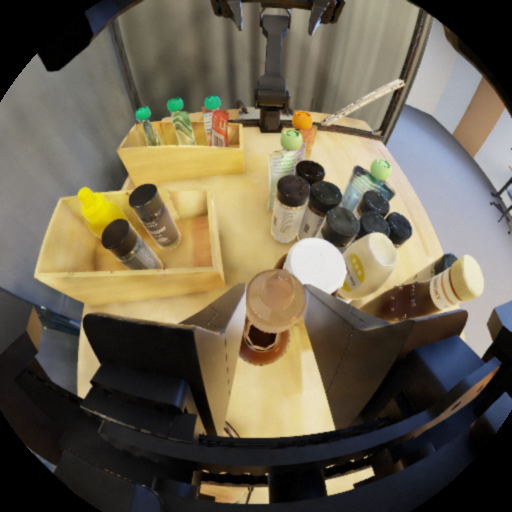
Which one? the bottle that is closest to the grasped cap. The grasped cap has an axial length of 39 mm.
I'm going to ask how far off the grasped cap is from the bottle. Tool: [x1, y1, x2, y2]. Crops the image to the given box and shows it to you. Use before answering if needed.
[210, 270, 340, 400]
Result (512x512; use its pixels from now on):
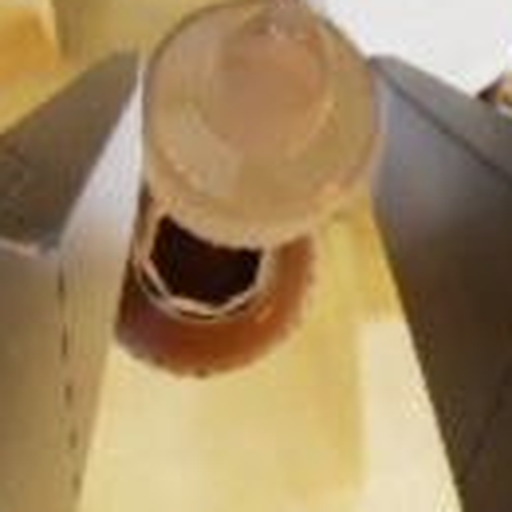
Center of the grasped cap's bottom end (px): (247, 142)
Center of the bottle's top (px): (210, 245)
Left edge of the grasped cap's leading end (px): (137, 142)
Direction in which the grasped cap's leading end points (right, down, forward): [-0.03, 0.53, 0.85]
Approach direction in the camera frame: [-0.01, 0.45, 0.89]
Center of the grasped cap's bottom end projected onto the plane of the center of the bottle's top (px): (231, 181)
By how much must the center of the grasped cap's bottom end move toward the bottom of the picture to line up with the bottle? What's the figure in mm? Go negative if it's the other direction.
11.2
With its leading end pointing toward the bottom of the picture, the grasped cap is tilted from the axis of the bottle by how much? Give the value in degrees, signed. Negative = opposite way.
5.2
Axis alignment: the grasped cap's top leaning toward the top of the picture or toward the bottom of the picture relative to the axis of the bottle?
Up
